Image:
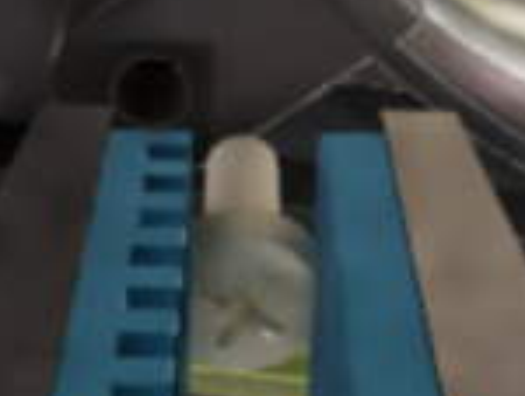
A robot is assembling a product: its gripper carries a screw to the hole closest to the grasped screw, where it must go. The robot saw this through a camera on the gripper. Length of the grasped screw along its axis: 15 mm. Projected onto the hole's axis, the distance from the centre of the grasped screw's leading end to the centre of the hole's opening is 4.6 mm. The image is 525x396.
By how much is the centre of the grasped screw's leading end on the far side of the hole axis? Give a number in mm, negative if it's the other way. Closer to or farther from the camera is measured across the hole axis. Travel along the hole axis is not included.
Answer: 1.7
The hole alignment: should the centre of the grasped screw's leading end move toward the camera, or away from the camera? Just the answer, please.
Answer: Toward
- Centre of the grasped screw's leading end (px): x=241, y=163
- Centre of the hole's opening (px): x=151, y=91
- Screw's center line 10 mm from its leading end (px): x=242, y=255
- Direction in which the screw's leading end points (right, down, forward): [0.01, -0.53, 0.85]
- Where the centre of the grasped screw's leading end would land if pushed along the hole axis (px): x=243, y=125
